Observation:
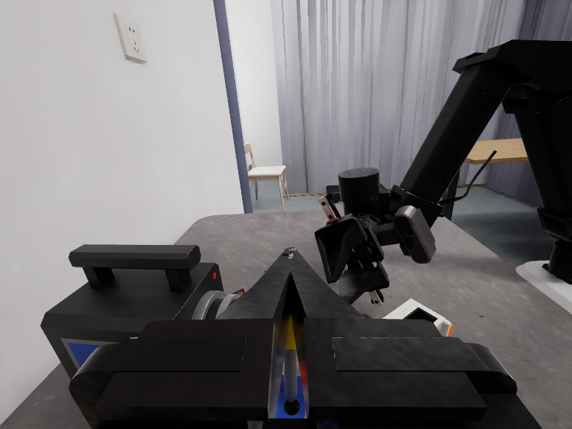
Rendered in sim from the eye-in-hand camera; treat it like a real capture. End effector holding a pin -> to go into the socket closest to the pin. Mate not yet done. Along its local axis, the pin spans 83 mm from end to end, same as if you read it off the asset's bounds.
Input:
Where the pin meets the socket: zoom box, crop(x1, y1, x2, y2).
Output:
crop(250, 329, 350, 429)
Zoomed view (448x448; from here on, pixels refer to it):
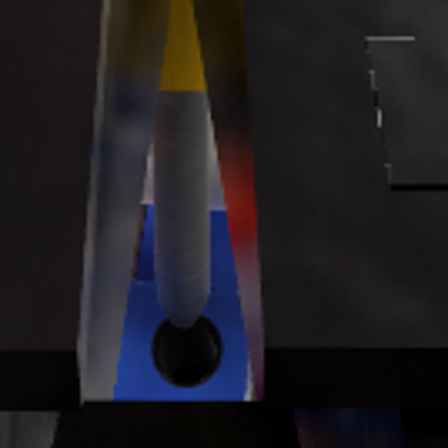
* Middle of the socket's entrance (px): (187, 348)
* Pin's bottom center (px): (183, 312)
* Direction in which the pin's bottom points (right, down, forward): [0.02, 0.91, 0.41]
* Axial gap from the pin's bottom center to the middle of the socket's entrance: 1.2 mm
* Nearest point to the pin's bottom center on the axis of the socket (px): (186, 342)

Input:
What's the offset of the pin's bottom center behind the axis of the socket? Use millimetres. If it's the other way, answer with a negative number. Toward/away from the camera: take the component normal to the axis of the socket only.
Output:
3.7

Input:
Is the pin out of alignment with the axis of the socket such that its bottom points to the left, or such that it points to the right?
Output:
Left

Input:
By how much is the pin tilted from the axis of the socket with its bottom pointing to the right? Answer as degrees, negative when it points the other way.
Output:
-3.1

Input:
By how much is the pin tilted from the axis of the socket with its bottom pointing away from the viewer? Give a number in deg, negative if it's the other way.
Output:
2.4

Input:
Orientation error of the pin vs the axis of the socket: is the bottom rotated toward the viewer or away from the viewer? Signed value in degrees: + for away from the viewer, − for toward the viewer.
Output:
2.4
